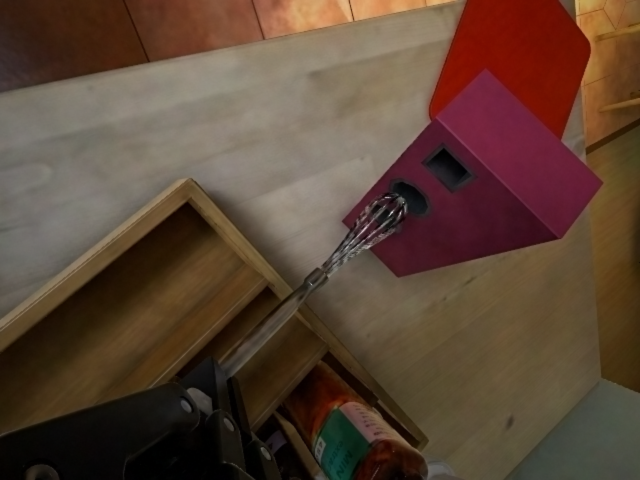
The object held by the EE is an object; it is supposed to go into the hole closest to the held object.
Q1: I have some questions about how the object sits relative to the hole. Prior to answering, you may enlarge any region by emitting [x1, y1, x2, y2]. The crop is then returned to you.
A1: [280, 140, 460, 320]
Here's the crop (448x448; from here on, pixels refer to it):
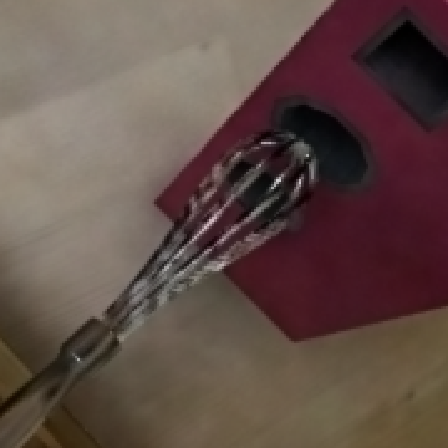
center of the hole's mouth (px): [322, 145]
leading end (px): [302, 145]
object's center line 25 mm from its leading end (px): [218, 227]
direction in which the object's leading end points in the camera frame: [0.71, -0.66, 0.24]
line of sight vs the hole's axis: 60°
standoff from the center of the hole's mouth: 4.0 mm
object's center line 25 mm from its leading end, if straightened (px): [221, 228]
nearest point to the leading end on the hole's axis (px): [309, 158]
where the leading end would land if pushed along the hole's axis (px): [315, 132]
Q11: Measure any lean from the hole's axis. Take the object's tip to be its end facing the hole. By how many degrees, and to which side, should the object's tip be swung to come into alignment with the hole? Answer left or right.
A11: 2 degrees, left
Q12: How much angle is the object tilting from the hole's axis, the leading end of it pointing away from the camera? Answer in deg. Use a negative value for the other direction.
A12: -1
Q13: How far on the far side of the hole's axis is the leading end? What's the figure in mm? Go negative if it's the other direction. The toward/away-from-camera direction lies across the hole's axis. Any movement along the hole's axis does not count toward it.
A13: -1.8
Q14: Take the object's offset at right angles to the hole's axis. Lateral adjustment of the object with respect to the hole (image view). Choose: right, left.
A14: Right
